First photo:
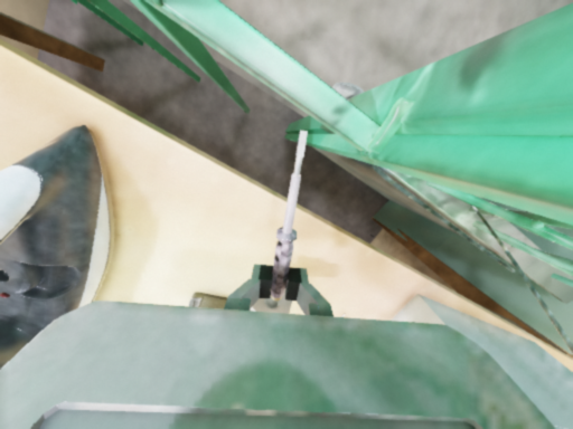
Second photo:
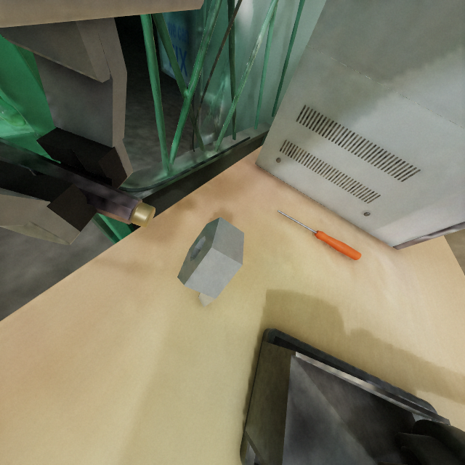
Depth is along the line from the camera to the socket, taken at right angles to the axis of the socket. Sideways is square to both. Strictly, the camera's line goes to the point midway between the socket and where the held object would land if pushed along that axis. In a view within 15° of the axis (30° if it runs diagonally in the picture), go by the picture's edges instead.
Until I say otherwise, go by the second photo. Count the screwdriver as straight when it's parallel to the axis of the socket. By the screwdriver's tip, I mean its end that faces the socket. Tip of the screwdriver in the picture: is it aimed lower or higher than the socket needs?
higher
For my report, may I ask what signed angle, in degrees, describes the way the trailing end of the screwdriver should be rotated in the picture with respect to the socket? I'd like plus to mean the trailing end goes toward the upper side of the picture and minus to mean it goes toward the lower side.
+7.7°
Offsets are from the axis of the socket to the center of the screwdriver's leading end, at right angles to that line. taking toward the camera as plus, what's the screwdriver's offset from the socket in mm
+6 mm
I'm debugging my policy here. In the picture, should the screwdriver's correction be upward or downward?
Downward
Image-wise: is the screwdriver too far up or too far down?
Too far up
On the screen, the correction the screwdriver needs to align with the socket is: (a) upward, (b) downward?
(b) downward
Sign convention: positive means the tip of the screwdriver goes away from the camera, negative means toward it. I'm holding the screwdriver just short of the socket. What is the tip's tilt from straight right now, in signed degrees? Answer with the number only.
-2.4
